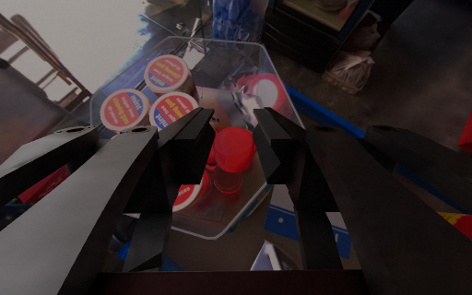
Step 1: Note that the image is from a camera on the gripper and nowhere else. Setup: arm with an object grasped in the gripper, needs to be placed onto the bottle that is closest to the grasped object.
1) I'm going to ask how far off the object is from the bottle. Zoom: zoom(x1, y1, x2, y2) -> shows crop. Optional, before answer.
zoom(170, 110, 270, 210)
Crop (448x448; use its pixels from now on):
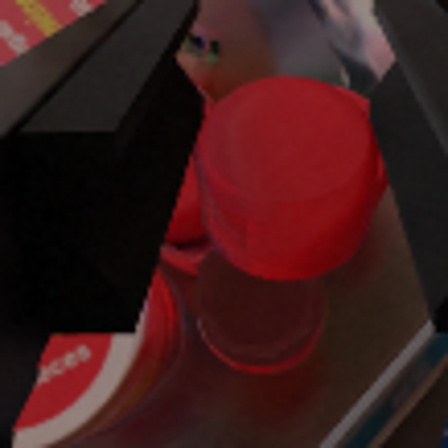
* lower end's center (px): (287, 207)
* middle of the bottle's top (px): (254, 291)
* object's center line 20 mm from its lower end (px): (286, 132)
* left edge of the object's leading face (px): (202, 207)
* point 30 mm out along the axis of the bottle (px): (242, 270)
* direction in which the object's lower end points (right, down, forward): [-0.01, 0.61, 0.79]
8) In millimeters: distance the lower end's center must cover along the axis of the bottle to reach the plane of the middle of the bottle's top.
Can't tell exactly when looking along the axis: about 2 to 17 mm. A side view would settle it.
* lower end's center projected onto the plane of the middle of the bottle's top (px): (288, 222)
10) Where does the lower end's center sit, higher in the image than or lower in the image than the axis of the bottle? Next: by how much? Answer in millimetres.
higher, 13.0 mm
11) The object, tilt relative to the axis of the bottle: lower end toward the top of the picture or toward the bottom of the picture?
down
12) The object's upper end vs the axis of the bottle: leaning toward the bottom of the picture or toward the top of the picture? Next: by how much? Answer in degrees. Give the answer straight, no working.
up, 22 deg
